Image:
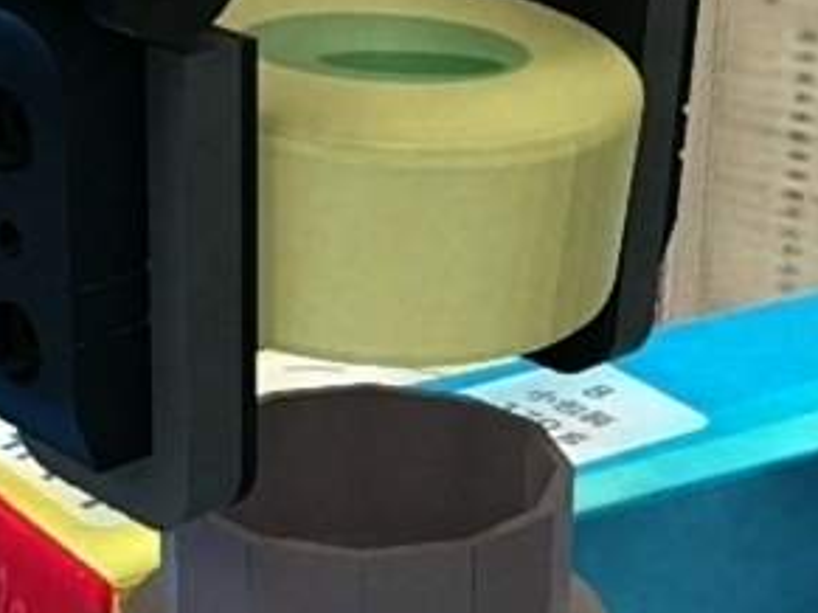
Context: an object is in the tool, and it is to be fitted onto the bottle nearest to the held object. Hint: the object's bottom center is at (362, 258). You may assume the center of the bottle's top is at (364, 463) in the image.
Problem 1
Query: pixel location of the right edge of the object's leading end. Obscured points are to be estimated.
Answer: (611, 280)
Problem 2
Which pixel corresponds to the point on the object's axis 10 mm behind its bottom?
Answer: (374, 142)
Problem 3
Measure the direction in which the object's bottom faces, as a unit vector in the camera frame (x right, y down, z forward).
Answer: [-0.08, 0.89, 0.45]
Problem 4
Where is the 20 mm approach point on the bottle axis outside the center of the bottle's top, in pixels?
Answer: (366, 234)
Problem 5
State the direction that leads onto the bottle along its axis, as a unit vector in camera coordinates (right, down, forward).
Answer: [0.00, 0.93, 0.37]
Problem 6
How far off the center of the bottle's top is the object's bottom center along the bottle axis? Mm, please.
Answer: 17.8 mm
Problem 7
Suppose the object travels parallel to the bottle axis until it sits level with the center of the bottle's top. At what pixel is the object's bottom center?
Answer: (360, 460)
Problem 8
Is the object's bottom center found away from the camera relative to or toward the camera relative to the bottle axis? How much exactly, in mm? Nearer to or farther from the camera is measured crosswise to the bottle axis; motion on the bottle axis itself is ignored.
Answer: 0.6 mm away
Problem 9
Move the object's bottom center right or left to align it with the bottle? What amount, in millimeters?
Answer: 0.3 mm right
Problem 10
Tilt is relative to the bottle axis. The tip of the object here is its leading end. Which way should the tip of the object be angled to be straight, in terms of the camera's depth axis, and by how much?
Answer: Toward the camera, 5°
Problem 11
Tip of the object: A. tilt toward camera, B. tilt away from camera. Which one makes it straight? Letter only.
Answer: A
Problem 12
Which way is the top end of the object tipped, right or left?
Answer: It's tipped right.
